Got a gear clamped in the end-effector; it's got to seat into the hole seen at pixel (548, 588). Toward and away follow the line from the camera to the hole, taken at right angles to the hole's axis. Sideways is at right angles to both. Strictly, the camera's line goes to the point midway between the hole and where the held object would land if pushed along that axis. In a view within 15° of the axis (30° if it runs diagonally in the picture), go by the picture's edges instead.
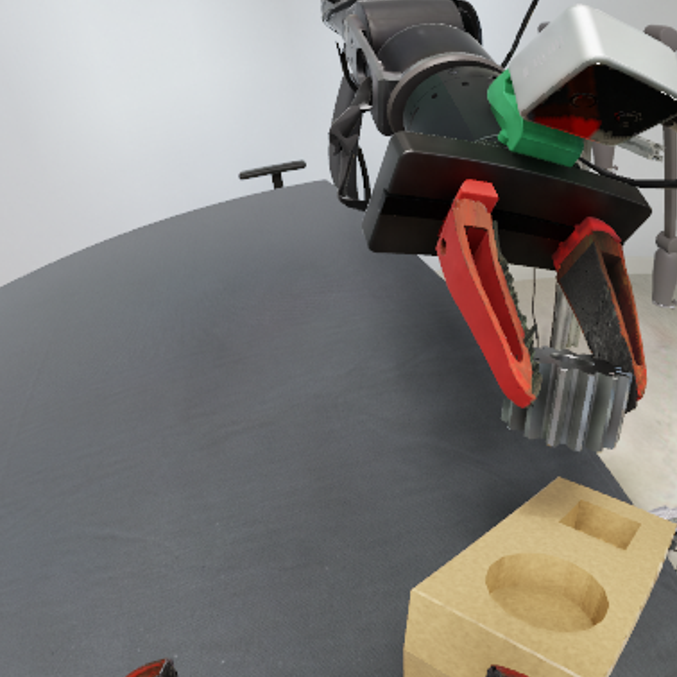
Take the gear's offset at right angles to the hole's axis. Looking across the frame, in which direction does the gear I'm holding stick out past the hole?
To the left.

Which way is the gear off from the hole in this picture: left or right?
left

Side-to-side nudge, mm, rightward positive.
8.8 mm

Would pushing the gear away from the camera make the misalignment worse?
Yes
